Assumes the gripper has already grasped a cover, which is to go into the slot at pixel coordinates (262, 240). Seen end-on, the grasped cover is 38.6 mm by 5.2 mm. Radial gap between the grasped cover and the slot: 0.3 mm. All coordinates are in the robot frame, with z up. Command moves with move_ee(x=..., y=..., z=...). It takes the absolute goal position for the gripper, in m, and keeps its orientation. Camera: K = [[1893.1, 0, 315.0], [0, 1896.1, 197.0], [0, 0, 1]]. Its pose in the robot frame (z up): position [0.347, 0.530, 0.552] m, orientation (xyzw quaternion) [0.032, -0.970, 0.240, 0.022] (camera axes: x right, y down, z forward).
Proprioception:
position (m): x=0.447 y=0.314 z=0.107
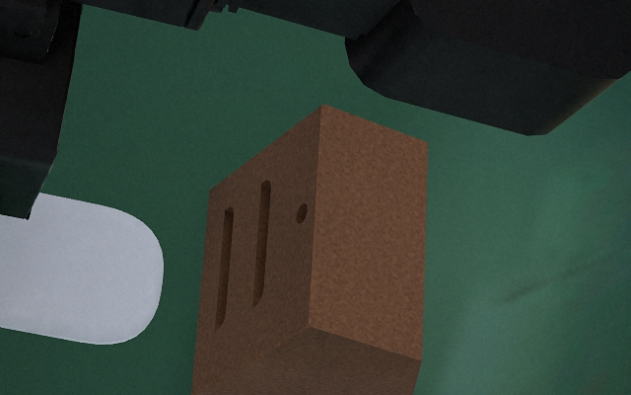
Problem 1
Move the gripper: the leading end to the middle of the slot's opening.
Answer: move_ee(x=0.421, y=0.290, z=0.090)

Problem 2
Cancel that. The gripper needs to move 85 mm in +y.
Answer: move_ee(x=0.447, y=0.399, z=0.107)
